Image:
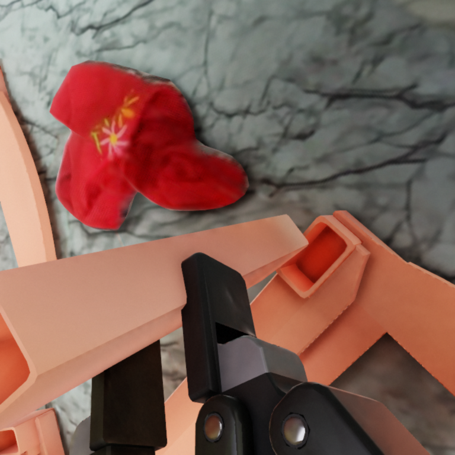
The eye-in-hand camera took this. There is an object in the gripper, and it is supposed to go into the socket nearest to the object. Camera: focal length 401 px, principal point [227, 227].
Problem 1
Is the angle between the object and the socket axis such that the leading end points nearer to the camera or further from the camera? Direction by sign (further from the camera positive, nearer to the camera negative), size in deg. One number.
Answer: 2
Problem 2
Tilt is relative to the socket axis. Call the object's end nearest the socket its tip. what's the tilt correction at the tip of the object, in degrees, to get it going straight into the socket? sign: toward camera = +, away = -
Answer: +2°
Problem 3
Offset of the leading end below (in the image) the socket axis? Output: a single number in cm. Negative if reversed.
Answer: -0.96
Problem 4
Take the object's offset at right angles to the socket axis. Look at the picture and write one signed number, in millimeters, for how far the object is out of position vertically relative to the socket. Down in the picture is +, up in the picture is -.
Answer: -9.6 mm
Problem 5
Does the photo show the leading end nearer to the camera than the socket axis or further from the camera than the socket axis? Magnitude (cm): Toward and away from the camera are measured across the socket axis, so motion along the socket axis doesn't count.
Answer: Further, 1.60 cm
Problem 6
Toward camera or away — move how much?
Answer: 16.0 mm toward the camera.
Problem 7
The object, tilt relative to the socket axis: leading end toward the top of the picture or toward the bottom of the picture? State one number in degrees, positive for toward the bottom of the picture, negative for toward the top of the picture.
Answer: -4
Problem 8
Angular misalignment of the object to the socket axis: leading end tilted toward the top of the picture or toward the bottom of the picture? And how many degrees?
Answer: Up, 4°
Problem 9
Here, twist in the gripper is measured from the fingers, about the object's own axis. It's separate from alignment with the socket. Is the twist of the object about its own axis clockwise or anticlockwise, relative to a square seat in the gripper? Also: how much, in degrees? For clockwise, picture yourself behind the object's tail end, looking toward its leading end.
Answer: Anticlockwise, 6°
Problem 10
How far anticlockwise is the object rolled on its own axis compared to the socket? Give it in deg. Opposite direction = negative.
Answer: -11
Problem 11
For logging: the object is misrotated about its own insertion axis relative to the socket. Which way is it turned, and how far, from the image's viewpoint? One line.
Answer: clockwise 11 degrees
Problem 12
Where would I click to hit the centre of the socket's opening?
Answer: [312, 257]
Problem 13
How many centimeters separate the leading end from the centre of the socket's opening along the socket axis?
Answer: 1.12 cm
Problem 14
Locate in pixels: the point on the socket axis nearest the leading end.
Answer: [305, 259]
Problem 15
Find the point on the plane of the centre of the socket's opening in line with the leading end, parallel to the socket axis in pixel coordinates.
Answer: [280, 247]
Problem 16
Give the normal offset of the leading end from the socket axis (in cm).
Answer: 1.86 cm
